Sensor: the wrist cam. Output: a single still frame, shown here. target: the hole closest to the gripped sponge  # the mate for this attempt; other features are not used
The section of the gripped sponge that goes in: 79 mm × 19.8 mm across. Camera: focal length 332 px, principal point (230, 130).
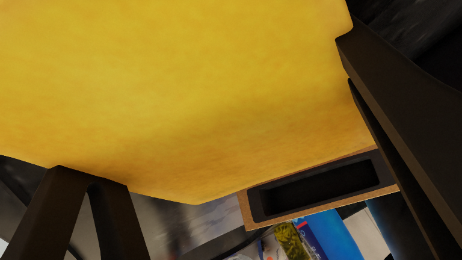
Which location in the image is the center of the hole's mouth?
(314, 187)
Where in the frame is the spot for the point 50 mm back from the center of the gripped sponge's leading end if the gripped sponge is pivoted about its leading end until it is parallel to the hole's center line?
(213, 134)
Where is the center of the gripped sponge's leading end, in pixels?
(275, 154)
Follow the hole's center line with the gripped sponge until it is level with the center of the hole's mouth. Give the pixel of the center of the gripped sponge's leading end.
(326, 170)
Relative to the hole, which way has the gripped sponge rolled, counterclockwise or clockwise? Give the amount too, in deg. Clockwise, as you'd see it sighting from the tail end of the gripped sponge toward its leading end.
Counterclockwise, 1 degree
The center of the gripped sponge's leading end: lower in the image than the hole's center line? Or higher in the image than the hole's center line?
Higher
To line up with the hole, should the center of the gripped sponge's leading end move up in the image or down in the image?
Down
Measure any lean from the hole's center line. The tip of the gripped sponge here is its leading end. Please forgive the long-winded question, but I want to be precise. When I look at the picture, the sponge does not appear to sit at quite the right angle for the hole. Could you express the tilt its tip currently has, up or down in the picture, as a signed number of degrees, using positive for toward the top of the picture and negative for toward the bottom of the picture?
-9°
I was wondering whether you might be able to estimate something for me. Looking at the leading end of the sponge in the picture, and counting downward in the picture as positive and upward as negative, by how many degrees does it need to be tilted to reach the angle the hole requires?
-9°
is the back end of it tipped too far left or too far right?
left
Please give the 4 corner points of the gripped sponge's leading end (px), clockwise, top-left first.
(192, 164), (365, 94), (386, 142), (197, 206)
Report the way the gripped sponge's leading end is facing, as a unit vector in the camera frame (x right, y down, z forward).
[0.48, 0.32, 0.82]
